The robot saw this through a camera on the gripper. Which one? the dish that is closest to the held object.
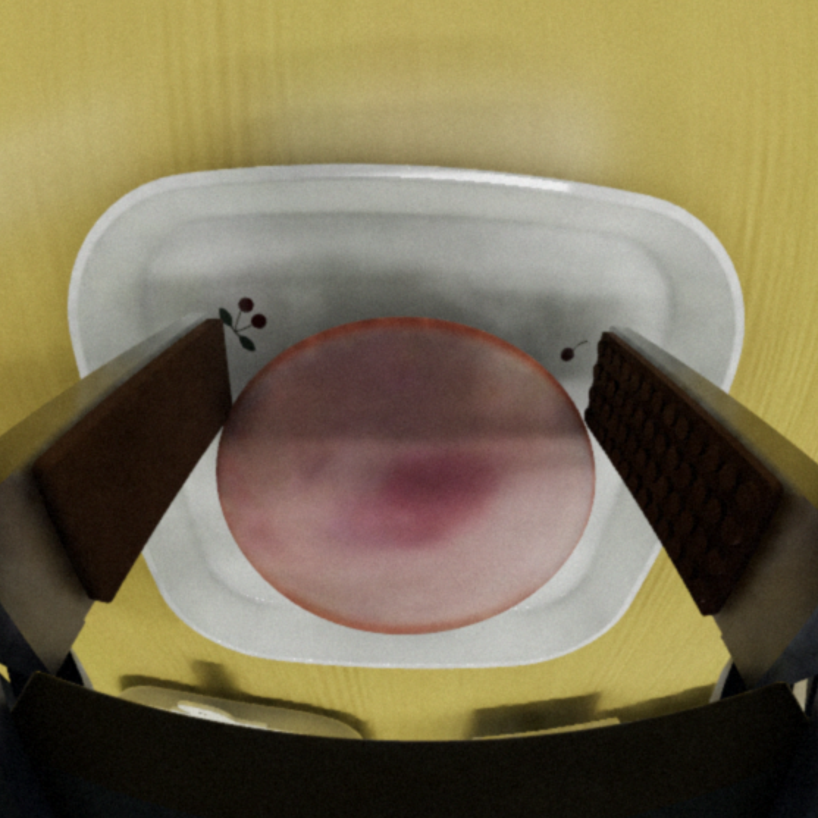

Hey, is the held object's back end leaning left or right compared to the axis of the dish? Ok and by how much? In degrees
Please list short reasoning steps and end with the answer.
Leading end at (405, 504)
10 mm back along its center line: (405, 533)
If it were straight, that would be at (405, 536)
The difference has a component of 0.1 px left
At about 4.85 px/mm, that's 0.1 / 4.85 = 0.0 mm
Its back end leans asin(0.0 / 10) = 0° that way
Answer: 0 degrees
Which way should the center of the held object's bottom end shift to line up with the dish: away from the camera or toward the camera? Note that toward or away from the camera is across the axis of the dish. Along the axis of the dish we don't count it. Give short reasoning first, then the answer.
Leading end at (405, 504), dish at (402, 514)
Gap along the axis ≈ 3.4 mm
Pushed straight in, it lands at (405, 495)
Its miss has a component of 18.9 px toward the camera
Scale that way ≈ 3.19 px/mm
Offset = 18.9 / 3.19 = 5.9 mm
Answer: away
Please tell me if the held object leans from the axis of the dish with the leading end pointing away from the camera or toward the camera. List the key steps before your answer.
Leading end at (405, 504)
10 mm back along its center line: (405, 533)
If it were straight, that would be at (405, 536)
The difference has a component of 2.7 px toward the camera
At about 3.37 px/mm, that's 2.7 / 3.37 = 0.8 mm
Its back end leans asin(0.8 / 10) = 5° that way, so its leading end points away from the camera
Answer: away
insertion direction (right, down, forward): [0.00, -0.50, 0.87]
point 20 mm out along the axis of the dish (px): (402, 579)
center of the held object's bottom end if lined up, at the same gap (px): (402, 523)
